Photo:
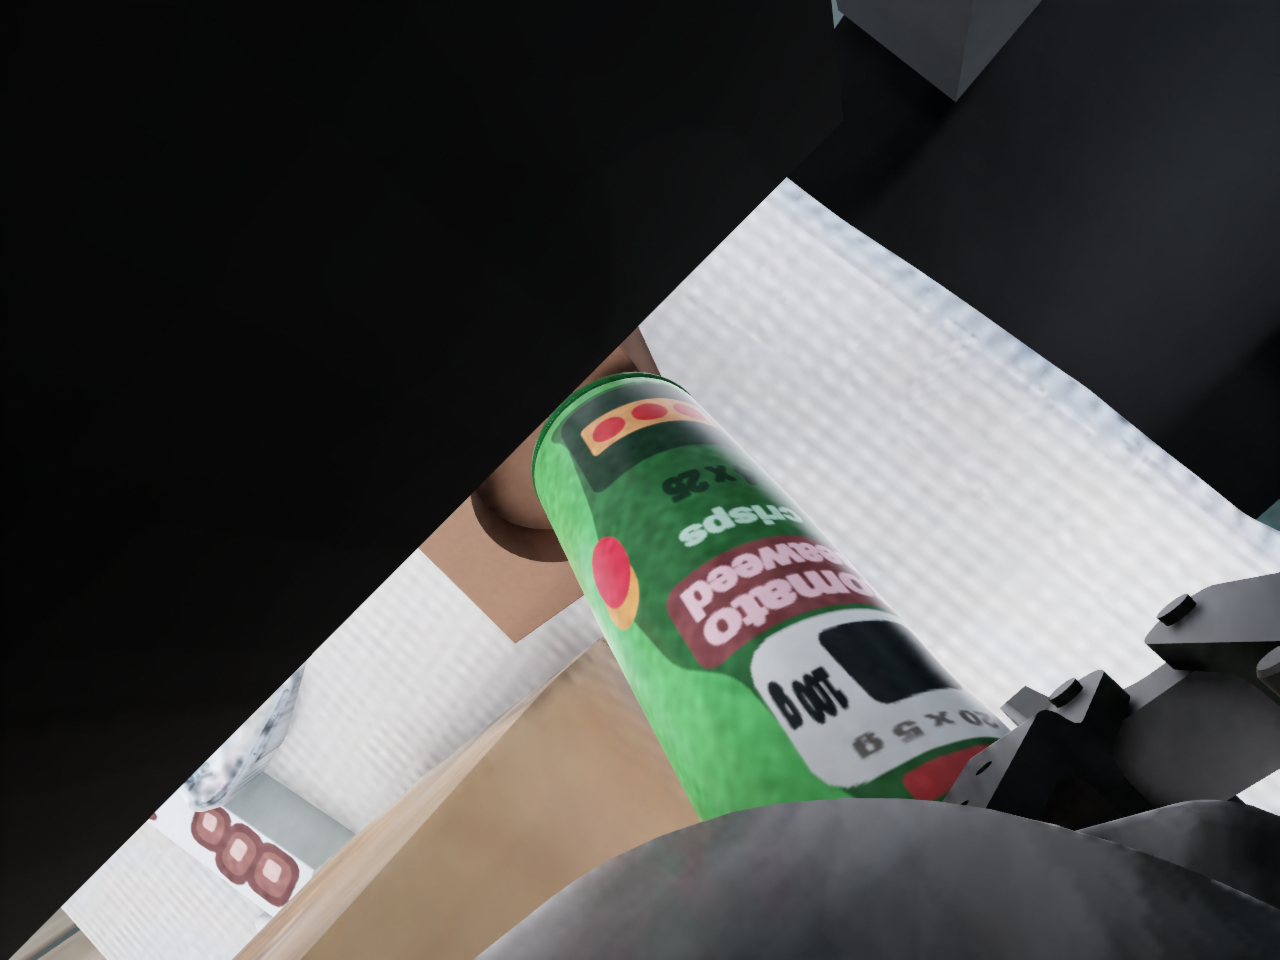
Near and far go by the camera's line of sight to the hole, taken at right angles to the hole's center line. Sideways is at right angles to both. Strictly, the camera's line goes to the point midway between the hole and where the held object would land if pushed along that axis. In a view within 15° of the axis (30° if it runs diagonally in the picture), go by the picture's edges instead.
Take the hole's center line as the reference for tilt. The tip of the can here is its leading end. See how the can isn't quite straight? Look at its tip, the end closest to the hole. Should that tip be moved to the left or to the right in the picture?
Right
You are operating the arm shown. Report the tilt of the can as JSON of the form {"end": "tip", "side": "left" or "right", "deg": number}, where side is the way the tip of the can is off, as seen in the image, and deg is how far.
{"end": "tip", "side": "left", "deg": 3.6}
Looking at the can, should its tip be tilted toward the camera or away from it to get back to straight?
away
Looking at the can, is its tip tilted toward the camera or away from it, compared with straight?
toward
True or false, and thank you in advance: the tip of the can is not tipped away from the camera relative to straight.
True
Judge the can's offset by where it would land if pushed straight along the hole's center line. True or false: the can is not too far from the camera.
True
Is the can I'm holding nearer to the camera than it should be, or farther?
It's nearer than it should be.
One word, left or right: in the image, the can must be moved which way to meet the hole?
left
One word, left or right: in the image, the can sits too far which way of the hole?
right
